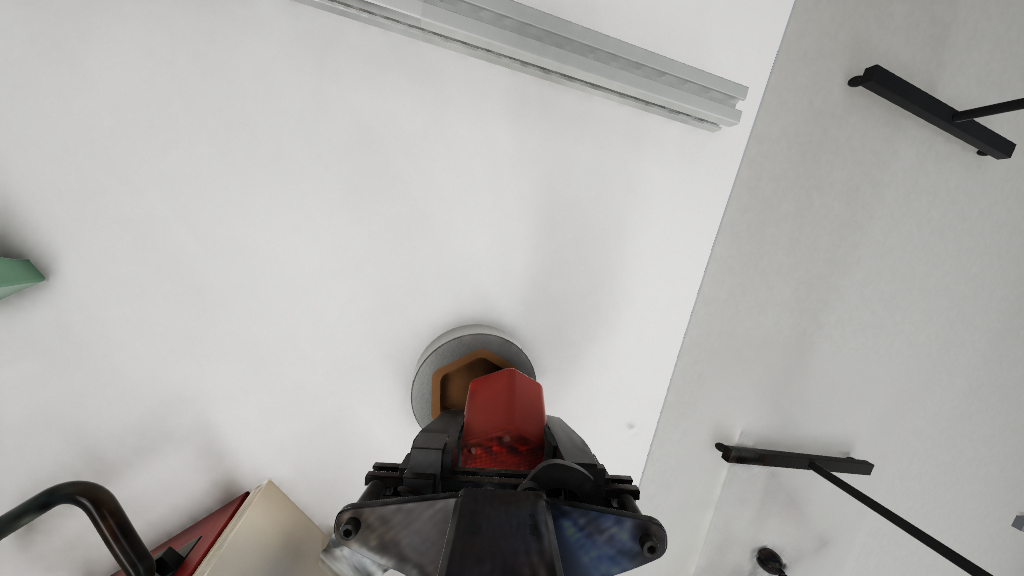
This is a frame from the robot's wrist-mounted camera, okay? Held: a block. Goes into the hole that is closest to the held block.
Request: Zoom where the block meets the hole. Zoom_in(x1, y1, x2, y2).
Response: zoom_in(400, 310, 610, 520)
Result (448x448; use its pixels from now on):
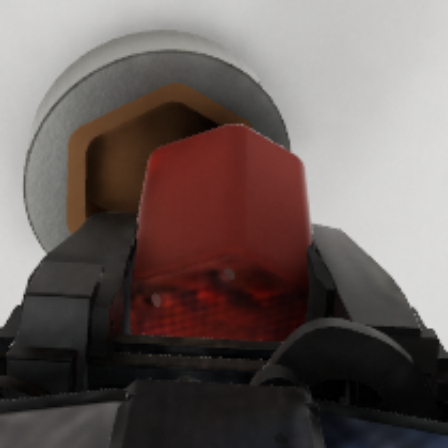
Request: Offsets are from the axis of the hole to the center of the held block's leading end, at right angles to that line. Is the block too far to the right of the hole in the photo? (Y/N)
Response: Y
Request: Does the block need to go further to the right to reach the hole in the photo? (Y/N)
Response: N
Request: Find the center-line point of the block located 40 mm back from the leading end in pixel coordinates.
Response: (219, 324)
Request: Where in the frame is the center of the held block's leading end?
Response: (225, 185)
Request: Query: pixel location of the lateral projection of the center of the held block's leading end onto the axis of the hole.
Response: (167, 198)
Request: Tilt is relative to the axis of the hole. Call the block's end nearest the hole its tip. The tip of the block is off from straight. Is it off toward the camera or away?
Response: toward
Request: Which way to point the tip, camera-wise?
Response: Away from the camera.
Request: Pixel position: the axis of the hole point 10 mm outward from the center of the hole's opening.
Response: (167, 198)
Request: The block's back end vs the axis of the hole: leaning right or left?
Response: Left
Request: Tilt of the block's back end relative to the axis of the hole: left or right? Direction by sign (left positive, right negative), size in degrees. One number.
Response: 16
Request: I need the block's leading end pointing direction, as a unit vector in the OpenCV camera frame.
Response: [0.01, -0.43, 0.90]
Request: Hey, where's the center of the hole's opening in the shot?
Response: (163, 179)
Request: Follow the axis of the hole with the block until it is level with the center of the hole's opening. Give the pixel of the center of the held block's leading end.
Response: (218, 167)
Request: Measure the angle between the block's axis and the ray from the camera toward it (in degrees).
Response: 44°
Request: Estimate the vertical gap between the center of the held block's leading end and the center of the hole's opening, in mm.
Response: 9.8 mm
